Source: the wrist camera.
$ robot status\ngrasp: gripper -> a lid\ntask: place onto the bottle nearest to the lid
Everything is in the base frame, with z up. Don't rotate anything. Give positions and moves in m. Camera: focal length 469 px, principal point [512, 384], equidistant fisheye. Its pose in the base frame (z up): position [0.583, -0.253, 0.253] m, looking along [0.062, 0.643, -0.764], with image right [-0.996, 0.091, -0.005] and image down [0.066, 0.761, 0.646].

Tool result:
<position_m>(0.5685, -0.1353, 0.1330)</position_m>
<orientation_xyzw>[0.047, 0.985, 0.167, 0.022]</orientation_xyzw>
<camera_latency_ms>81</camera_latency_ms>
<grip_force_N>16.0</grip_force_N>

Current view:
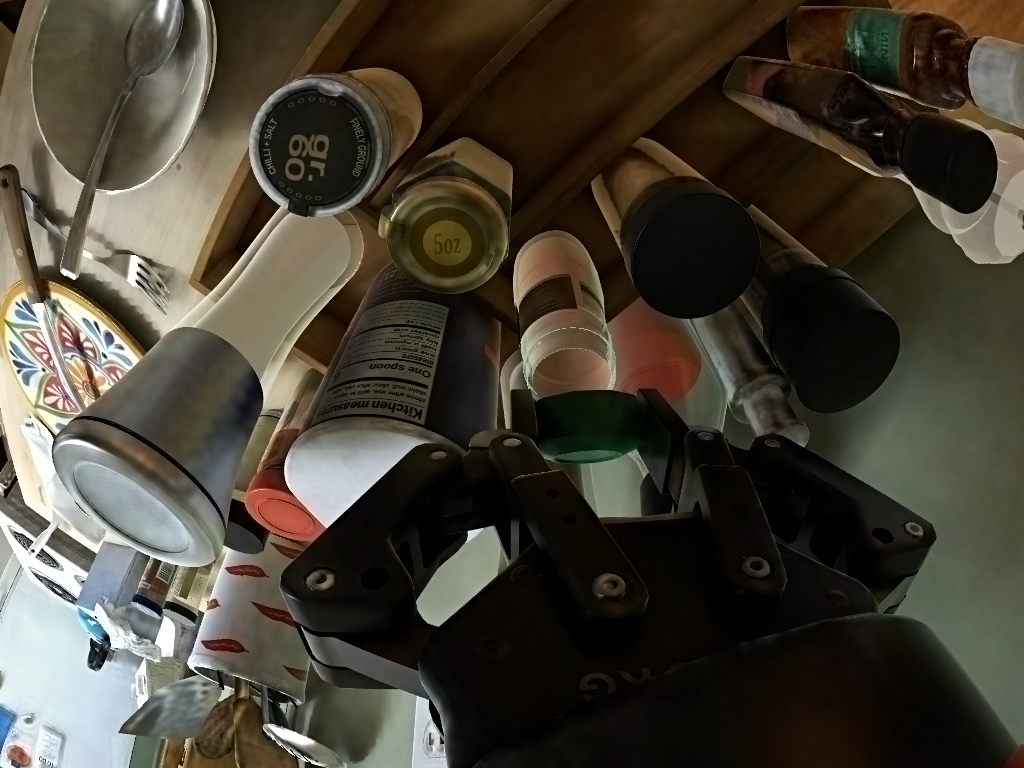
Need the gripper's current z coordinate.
0.1330
